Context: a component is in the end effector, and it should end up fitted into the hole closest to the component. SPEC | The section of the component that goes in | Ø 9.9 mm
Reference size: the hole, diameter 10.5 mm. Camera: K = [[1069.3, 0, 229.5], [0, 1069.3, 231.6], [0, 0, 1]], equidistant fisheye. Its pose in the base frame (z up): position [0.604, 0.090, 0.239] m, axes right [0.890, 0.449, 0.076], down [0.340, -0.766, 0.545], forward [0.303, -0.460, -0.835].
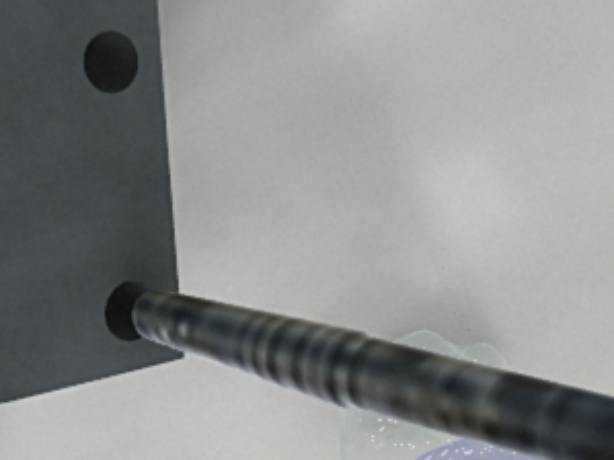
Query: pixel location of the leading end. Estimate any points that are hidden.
(148, 312)
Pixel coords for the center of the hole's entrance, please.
(131, 310)
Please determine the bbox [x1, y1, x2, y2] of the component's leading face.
[127, 287, 168, 337]
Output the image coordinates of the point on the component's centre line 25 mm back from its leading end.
(246, 339)
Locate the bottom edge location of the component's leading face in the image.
(141, 336)
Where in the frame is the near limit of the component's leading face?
(129, 306)
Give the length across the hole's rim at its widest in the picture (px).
62
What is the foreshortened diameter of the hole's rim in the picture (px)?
52
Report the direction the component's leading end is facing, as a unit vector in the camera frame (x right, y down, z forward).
[-0.65, -0.11, 0.75]
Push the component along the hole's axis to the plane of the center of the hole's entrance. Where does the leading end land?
(132, 307)
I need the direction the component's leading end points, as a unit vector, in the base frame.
[-0.39, -0.55, -0.74]
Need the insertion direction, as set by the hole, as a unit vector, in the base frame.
[-0.31, -0.56, -0.77]
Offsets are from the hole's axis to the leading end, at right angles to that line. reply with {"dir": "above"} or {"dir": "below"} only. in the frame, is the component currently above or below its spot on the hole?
{"dir": "above"}
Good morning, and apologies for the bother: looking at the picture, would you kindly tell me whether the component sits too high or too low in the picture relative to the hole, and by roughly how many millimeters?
Too high, by 0.6 mm
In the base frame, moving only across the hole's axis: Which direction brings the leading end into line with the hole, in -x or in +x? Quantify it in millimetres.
0.0 mm
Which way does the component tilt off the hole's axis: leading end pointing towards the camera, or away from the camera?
Towards
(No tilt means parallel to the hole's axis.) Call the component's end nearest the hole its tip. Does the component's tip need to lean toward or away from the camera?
It needs to lean away from the camera.
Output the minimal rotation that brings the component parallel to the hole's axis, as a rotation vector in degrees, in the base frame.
[1, -4, 3]
